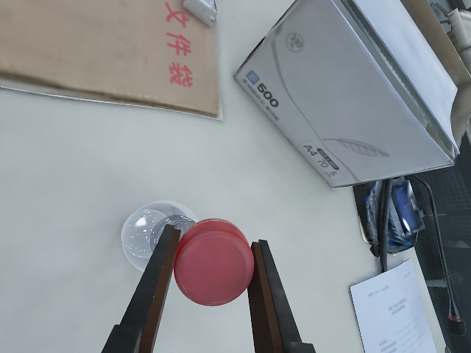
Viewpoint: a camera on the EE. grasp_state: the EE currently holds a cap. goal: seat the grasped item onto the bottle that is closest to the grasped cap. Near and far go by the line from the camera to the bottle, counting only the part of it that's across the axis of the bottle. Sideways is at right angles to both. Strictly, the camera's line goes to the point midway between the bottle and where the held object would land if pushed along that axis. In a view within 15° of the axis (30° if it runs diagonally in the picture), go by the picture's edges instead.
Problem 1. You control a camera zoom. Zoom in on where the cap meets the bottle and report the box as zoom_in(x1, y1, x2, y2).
zoom_in(140, 150, 280, 290)
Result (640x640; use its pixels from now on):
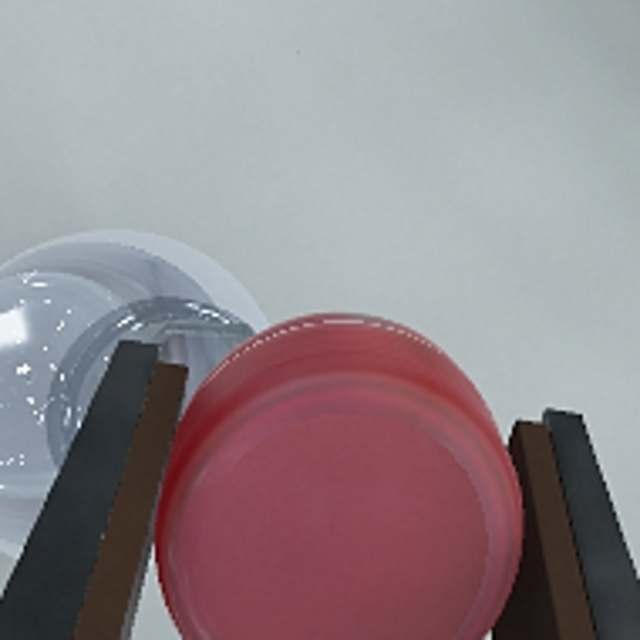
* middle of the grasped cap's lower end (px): (335,467)
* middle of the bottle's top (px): (203,418)
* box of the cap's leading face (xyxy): [173, 311, 491, 620]
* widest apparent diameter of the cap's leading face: 324 px
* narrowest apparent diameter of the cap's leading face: 304 px
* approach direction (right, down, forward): [-0.44, 0.19, 0.88]
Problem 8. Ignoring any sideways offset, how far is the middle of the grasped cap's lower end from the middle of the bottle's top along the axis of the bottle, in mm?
Hard to tell from nearly end-on: roughly 30 to 46 mm. A side view would settle it.
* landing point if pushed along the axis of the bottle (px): (225,437)
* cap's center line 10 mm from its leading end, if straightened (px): (373,477)
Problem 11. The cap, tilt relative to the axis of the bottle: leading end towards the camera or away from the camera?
away
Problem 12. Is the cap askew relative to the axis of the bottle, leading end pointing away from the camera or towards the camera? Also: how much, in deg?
13 deg away
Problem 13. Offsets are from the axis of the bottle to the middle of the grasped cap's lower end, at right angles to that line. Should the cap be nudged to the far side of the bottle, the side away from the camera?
No
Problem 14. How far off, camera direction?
3.6 mm too far from the camera.
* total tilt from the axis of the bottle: 24 deg
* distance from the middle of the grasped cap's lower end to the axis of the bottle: 3.9 mm
